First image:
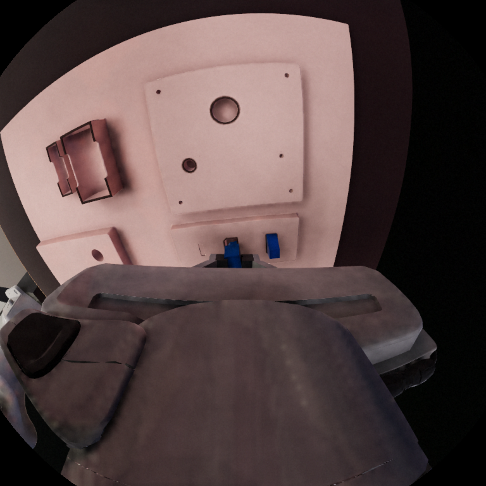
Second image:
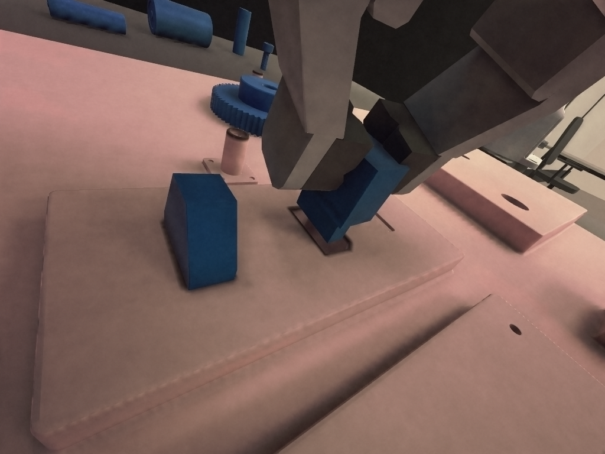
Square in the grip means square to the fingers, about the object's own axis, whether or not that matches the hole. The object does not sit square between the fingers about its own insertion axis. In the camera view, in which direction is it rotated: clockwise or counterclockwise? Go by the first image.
Counterclockwise
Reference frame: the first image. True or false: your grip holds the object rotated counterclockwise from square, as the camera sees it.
True
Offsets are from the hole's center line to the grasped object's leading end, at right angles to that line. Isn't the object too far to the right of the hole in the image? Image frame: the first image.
Yes
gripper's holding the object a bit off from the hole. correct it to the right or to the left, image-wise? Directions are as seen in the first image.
to the left
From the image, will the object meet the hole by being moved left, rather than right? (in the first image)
Yes
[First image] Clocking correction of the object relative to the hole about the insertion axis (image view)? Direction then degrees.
CW 3 deg
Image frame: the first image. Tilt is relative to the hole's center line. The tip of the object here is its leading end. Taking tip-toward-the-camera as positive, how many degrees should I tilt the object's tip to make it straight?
6 degrees
